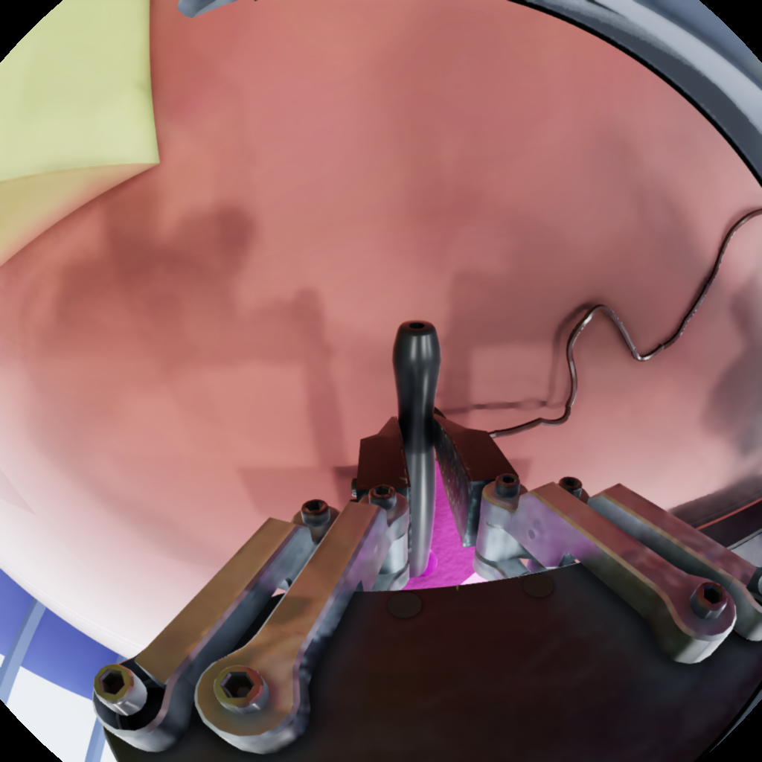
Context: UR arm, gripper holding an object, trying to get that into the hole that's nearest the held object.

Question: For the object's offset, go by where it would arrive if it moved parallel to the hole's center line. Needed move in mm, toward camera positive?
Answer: -3.9 mm
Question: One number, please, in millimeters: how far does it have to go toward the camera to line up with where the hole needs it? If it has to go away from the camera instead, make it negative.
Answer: -3.9 mm
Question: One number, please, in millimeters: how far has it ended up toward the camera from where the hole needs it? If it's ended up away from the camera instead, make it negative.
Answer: +3.9 mm
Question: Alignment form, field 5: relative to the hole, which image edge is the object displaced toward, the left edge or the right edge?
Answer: Left edge
